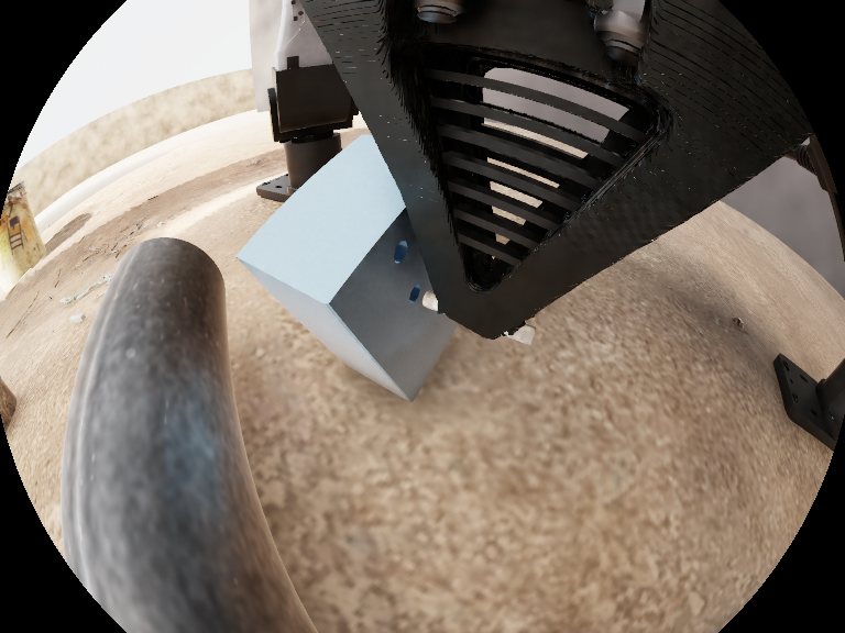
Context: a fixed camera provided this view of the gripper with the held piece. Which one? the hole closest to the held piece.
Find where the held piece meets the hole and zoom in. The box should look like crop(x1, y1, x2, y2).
crop(370, 260, 490, 380)
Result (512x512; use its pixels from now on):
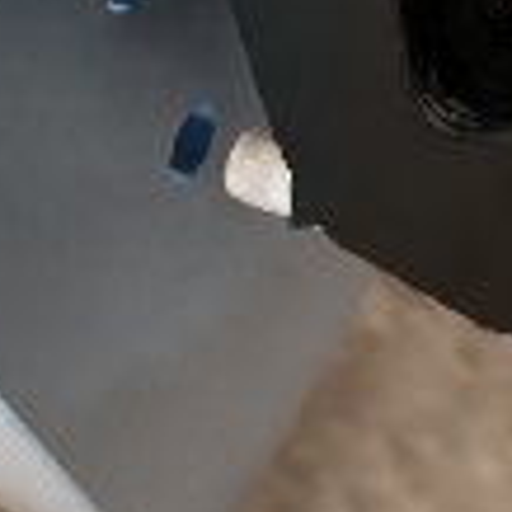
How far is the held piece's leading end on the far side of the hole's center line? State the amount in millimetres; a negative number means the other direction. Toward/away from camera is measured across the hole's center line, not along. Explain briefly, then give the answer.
Leading end at (240, 161), hole at (193, 143)
Gap along the axis ≈ 3.3 mm
Pushed straight in, it lands at (195, 143)
Its miss has a component of 1.9 px farther from the camera
Scale that way ≈ 6.52 px/mm
Offset = 1.9 / 6.52 = 0.3 mm
Answer: 0.3
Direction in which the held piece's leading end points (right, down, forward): [-0.86, -0.32, 0.39]
